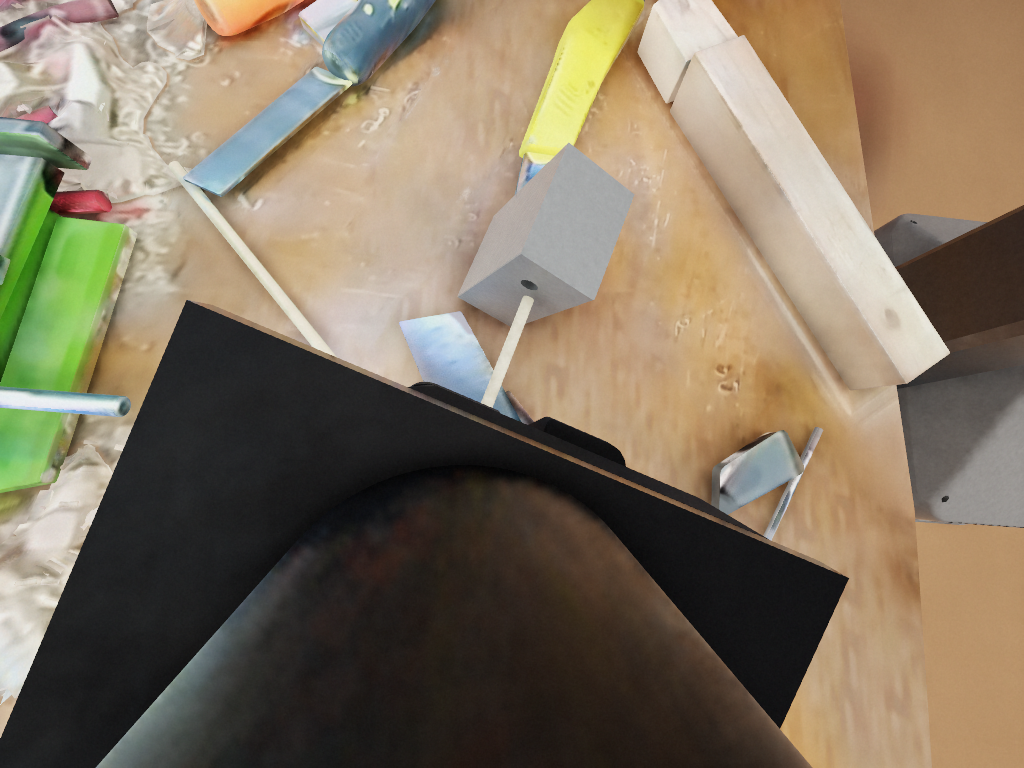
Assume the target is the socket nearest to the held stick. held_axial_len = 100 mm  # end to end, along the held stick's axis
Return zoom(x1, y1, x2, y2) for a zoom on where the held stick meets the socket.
zoom(480, 260, 580, 360)
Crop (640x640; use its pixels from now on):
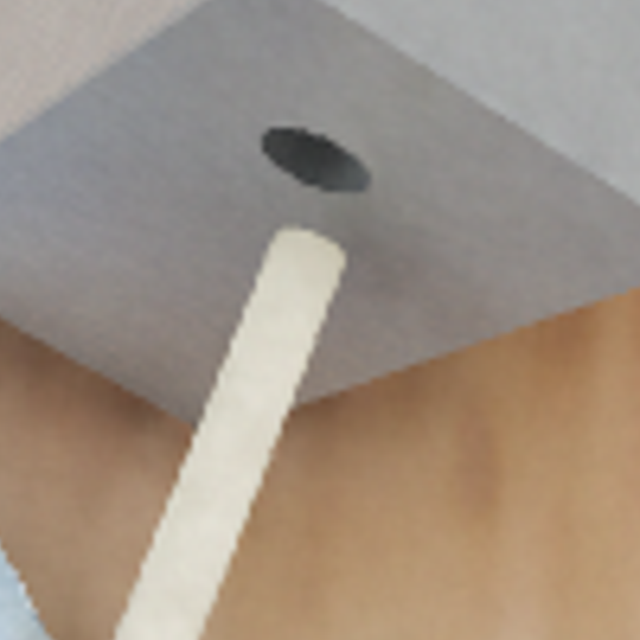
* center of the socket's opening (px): (315, 161)
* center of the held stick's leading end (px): (309, 249)
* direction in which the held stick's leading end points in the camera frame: [0.34, -0.90, 0.26]
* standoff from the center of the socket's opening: 2.5 mm
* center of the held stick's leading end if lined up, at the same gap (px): (300, 196)
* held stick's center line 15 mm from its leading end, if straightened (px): (223, 457)
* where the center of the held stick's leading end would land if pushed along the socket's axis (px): (324, 215)
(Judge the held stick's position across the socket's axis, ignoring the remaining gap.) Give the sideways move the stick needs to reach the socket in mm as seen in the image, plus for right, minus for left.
-1.8 mm
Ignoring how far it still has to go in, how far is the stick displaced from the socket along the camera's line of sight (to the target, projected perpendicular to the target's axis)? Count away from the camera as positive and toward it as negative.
+7.0 mm
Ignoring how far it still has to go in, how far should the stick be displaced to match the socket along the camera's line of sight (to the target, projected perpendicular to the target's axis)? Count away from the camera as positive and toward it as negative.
-7.0 mm
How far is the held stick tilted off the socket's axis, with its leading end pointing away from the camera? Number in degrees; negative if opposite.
4
